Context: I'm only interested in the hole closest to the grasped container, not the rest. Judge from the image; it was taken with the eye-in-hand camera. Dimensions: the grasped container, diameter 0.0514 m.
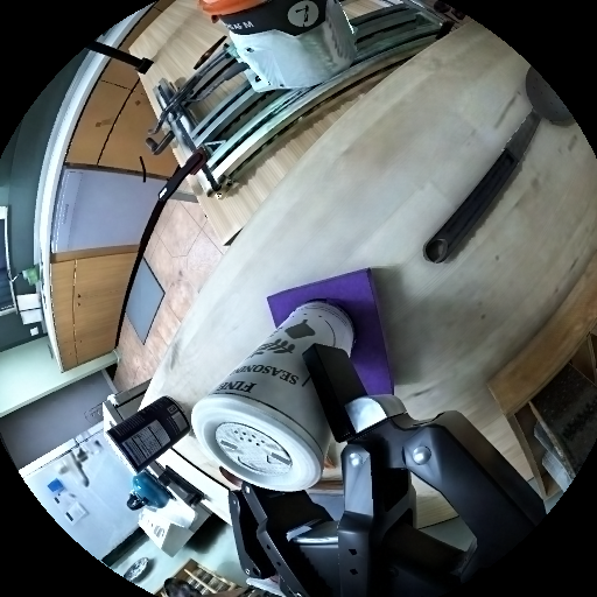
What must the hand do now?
Swing the grasped container's tail end 4° left and 3° toward the top of the picture, pivoting on its leading end. Shift the grasped container 1 mm toward the bottom of the picture. Then guide it straight in.
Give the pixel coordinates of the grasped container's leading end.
(319, 334)
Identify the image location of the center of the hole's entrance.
(322, 332)
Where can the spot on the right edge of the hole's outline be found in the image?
(356, 336)
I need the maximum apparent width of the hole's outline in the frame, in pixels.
68 px
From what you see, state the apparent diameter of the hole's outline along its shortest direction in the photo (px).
62 px
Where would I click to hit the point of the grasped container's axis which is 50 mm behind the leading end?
(299, 370)
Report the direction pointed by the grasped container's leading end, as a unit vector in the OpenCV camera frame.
[0.29, -0.25, 0.92]
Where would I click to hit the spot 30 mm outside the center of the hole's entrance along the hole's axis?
(309, 347)
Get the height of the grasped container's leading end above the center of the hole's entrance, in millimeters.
6 mm
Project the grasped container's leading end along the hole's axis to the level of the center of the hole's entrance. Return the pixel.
(321, 331)
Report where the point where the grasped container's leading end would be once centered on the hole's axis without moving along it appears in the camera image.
(319, 335)
